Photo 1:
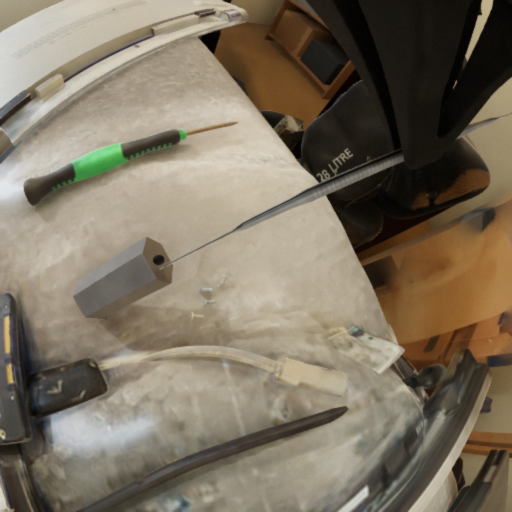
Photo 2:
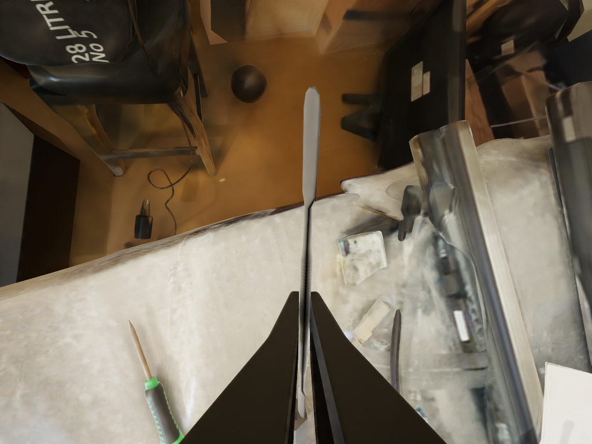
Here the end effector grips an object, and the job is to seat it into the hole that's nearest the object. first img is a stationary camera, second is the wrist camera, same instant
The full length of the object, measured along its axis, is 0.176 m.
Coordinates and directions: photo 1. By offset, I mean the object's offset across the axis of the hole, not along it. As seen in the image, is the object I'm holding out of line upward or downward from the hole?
downward
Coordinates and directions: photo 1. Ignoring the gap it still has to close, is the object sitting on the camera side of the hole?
Yes
